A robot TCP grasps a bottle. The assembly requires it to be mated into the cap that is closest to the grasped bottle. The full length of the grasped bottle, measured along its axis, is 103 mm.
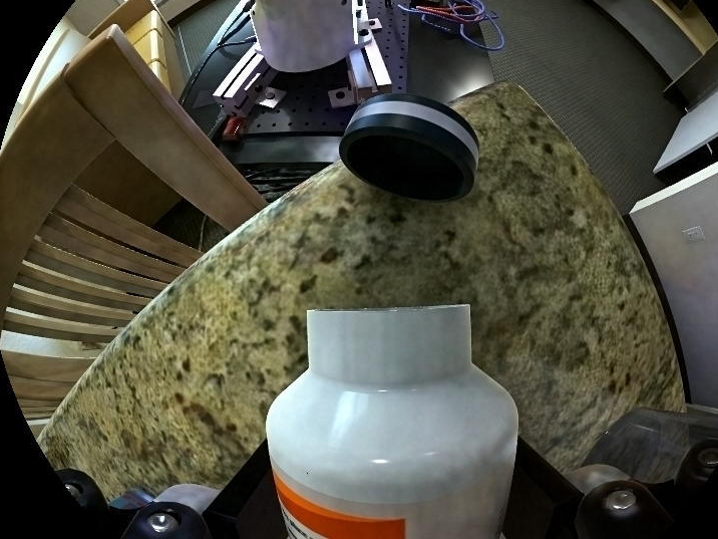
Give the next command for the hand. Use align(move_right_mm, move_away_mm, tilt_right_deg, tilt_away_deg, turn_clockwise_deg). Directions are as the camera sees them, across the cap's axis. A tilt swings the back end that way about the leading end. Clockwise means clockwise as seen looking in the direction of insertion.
align(-5.6, 16.3, -19, 1, 0)
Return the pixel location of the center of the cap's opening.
[404, 172]
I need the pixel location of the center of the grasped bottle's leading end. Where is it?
[388, 308]
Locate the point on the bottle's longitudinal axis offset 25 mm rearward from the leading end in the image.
[392, 426]
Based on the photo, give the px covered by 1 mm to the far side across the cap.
1.6
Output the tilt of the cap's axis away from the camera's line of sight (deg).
63
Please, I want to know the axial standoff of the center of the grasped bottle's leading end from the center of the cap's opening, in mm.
37.1
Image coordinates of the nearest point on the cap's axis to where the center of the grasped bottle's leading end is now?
[364, 300]
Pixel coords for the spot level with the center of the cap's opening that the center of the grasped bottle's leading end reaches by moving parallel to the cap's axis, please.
[433, 148]
